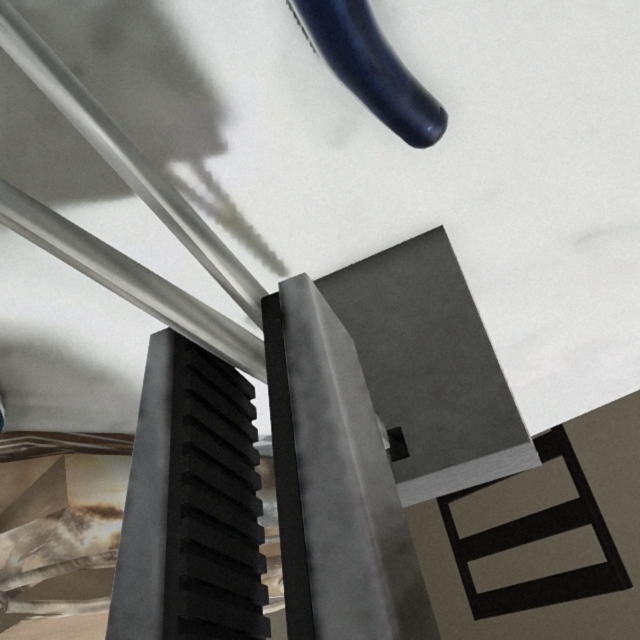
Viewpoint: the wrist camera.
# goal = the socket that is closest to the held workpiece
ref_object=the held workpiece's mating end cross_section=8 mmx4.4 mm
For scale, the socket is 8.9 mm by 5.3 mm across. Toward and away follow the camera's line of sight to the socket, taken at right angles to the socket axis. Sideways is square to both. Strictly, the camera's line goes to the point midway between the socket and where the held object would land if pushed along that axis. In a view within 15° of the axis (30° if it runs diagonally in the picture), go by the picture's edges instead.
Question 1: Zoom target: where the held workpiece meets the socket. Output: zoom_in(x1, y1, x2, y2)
zoom_in(360, 390, 460, 490)
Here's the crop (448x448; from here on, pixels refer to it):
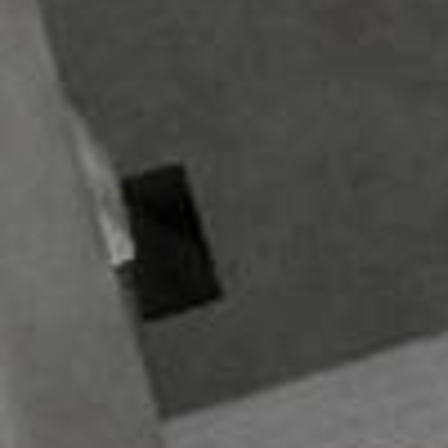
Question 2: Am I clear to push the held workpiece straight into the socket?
Not yet. Swing the held workpiece's tail end 3° toward the bottom of the picture and 3° nearer to the camera, pivoting on its leading end. Then slide it straight in.
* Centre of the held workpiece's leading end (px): (102, 213)
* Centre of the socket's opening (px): (162, 241)
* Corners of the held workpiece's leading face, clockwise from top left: (67, 165), (109, 151), (137, 263), (94, 276)
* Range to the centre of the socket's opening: 16.3 cm
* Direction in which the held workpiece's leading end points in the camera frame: [0.41, 0.42, 0.81]
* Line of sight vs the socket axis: 19°
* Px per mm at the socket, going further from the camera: 15.9
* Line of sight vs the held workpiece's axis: 24°
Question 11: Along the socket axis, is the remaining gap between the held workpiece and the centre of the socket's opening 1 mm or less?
No
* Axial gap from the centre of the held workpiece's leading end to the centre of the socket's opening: 12 mm
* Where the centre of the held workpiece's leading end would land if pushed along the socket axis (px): (161, 249)
